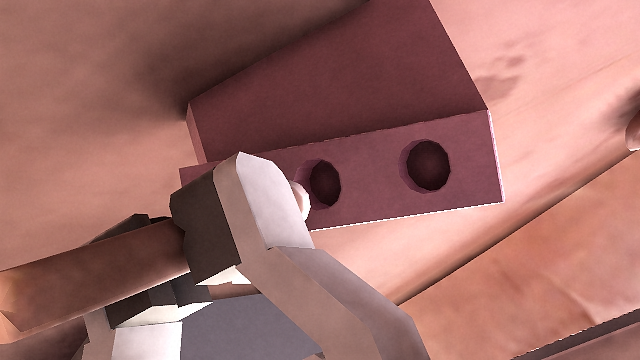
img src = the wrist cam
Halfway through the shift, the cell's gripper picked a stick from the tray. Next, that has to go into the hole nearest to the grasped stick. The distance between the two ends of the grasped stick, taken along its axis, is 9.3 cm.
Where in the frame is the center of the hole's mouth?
(317, 184)
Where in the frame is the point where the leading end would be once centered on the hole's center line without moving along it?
(298, 187)
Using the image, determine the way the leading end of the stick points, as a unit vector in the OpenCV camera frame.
[0.34, -0.04, 0.94]
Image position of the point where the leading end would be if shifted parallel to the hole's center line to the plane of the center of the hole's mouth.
(308, 199)
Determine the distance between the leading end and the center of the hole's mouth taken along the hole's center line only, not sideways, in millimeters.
16
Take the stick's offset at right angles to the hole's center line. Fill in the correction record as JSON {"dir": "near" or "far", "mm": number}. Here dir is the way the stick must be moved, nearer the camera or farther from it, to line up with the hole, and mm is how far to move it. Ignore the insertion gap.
{"dir": "near", "mm": 3}
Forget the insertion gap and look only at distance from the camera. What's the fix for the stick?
Move it toward the camera.
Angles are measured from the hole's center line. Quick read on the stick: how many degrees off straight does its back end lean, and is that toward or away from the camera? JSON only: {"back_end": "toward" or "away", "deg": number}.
{"back_end": "away", "deg": 3}
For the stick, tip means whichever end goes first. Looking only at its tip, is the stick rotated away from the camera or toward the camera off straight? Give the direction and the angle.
Toward the camera, 3°
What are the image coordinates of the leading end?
(288, 204)
